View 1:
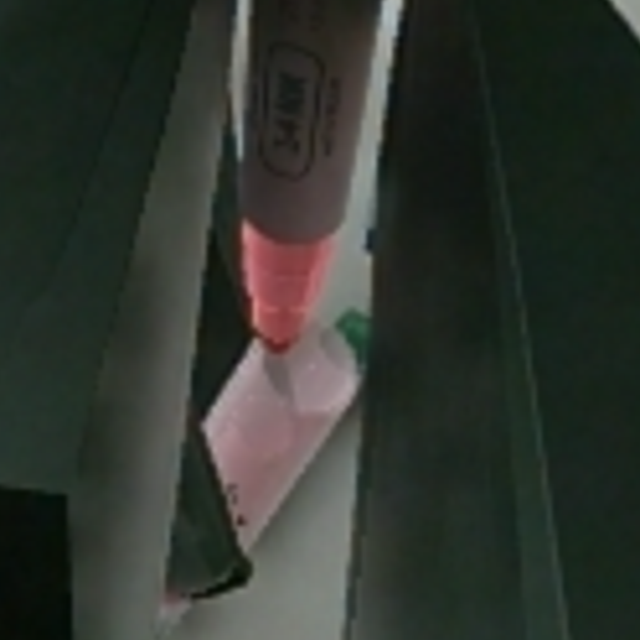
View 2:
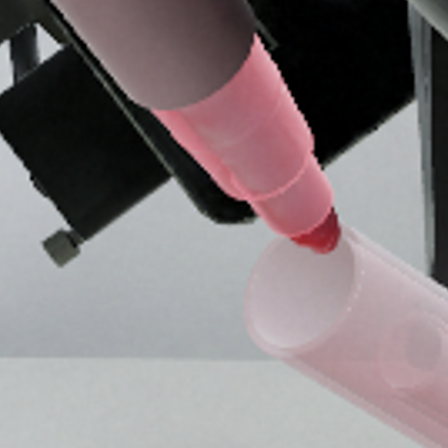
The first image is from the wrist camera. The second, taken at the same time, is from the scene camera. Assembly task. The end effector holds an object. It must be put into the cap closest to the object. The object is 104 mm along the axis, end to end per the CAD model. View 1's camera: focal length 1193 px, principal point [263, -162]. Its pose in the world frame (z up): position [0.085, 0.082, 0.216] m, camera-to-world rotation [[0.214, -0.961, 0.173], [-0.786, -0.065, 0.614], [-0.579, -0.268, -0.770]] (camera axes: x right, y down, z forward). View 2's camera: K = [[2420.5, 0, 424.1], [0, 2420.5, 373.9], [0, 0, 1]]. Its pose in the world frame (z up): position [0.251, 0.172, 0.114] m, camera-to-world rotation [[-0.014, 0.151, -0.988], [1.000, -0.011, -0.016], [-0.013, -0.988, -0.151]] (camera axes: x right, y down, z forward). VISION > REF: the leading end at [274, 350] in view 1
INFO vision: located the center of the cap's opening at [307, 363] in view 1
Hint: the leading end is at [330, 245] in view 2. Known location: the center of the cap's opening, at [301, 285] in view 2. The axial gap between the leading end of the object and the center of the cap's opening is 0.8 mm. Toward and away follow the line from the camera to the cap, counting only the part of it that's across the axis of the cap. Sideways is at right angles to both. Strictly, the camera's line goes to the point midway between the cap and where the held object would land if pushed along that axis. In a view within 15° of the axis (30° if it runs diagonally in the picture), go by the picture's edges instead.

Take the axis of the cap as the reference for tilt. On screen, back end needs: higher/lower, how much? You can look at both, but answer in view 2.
Lower, 14°
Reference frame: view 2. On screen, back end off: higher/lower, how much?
Higher, 14°
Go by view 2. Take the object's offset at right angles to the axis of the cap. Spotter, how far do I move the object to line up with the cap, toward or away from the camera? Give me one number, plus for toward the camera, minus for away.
-1 mm
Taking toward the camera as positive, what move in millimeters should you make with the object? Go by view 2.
-1 mm
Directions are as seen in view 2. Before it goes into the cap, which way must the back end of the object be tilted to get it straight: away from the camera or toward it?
The back end must be tilted 5° away from the camera.
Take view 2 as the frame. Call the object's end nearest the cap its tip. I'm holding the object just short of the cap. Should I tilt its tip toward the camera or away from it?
Toward the camera.
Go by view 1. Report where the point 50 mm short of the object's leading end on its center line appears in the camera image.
[310, 33]
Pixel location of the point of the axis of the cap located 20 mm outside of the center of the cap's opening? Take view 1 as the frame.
[370, 267]
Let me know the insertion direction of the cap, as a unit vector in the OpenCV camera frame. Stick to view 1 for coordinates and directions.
[-0.31, 0.75, 0.58]
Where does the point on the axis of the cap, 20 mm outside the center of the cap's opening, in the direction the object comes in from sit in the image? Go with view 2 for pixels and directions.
[143, 187]
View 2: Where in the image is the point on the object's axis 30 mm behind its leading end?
[166, 16]
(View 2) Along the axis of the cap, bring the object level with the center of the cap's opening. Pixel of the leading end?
[335, 249]
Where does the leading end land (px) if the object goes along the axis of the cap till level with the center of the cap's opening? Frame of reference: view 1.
[272, 353]
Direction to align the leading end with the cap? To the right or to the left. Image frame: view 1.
Right
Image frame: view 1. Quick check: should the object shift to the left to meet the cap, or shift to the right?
It should shift to the right.
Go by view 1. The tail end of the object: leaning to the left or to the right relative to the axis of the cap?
Left
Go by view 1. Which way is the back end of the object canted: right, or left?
It's canted left.
